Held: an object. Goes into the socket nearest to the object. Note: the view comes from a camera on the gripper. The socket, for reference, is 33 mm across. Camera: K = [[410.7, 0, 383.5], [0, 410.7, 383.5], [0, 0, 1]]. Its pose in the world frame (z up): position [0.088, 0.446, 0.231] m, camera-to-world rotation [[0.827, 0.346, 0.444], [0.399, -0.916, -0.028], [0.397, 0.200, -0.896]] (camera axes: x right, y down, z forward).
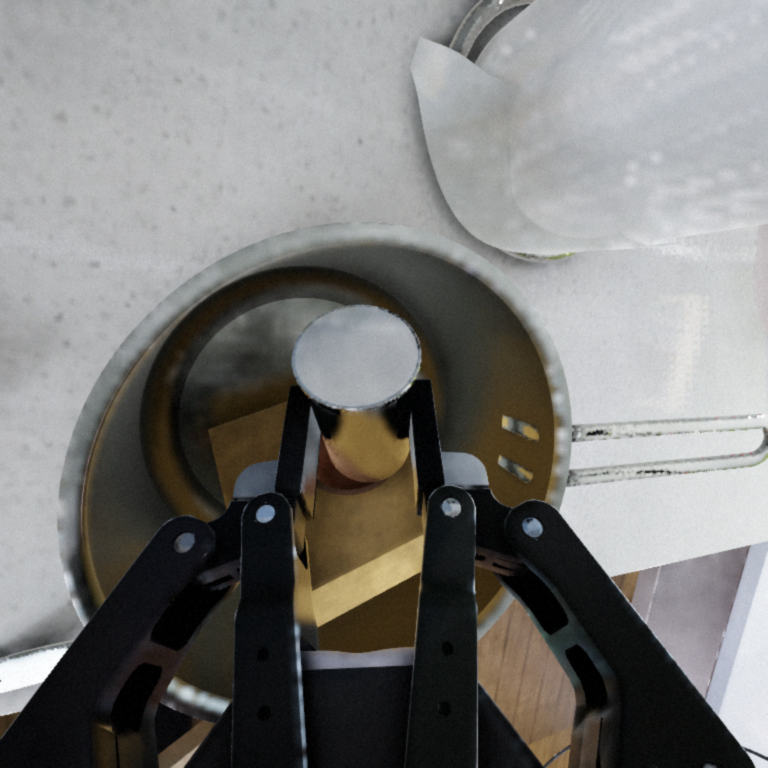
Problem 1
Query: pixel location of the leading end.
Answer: x=369, y=443
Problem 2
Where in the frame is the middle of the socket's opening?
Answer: x=351, y=454
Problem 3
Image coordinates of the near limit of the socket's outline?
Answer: x=355, y=489
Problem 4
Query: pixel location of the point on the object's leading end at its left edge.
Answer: x=328, y=450
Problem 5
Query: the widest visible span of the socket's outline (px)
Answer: 83
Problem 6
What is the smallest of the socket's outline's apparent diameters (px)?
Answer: 64
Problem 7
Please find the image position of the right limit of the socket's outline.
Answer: x=392, y=448
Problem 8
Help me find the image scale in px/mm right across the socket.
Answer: 2.5
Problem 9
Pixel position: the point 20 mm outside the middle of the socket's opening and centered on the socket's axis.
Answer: x=345, y=419
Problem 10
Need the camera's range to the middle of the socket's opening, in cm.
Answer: 16.7 cm
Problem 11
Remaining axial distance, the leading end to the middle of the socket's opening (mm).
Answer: 5.0 mm
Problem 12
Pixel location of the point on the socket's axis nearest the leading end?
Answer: x=350, y=446
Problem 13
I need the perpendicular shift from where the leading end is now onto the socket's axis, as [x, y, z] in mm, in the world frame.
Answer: [-5.9, -3.8, -2.2]
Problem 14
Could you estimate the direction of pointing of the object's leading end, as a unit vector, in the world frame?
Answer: [0.58, -0.50, -0.64]
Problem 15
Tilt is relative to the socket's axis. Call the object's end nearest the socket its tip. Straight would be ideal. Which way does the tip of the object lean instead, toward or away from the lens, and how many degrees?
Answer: Away from the lens, 17°
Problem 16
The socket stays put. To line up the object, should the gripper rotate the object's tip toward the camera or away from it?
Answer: Rotate the tip 17° toward the camera.
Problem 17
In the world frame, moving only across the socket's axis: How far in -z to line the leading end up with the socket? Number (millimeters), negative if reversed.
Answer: 2.2
